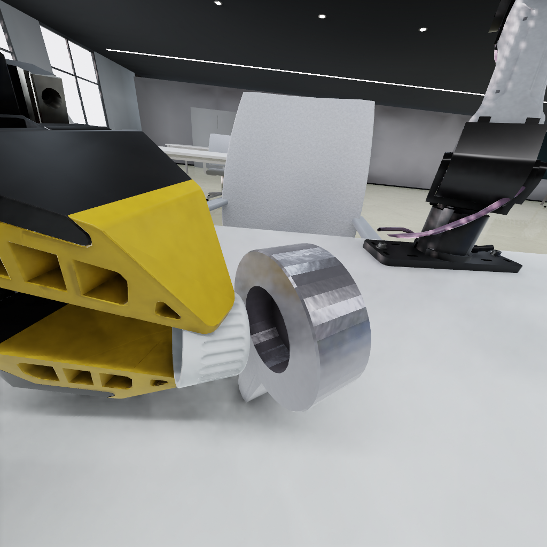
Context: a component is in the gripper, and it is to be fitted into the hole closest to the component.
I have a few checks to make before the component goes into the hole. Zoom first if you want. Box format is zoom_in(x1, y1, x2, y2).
zoom_in(160, 230, 370, 440)
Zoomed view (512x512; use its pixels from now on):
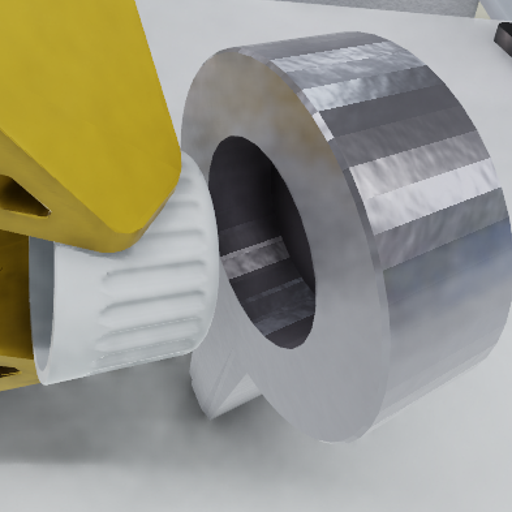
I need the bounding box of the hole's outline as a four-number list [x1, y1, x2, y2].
[208, 136, 315, 349]
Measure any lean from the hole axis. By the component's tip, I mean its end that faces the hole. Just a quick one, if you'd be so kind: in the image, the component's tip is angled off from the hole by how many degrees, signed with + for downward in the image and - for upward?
+11.2°
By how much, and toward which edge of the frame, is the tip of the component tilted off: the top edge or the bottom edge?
11.2° toward the bottom edge
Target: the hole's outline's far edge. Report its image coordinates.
(218,251)
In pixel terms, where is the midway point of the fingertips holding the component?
(133,278)
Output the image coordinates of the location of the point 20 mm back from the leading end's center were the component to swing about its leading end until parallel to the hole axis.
(42,292)
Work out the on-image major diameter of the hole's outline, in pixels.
222 px
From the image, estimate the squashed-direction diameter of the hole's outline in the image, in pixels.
89 px
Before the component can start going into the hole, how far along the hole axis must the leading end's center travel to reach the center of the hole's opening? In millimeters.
7.5 mm
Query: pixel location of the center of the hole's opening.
(253,240)
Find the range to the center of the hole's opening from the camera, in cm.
8.2 cm
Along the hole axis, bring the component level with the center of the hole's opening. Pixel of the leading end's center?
(229,232)
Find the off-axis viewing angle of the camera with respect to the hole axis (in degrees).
66.2 deg
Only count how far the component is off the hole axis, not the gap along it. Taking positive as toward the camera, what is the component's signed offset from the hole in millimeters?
-8.0 mm
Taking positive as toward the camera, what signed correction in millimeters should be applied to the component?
+8.0 mm
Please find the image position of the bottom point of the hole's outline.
(287,349)
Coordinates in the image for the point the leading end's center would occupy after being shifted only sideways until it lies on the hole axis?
(205,256)
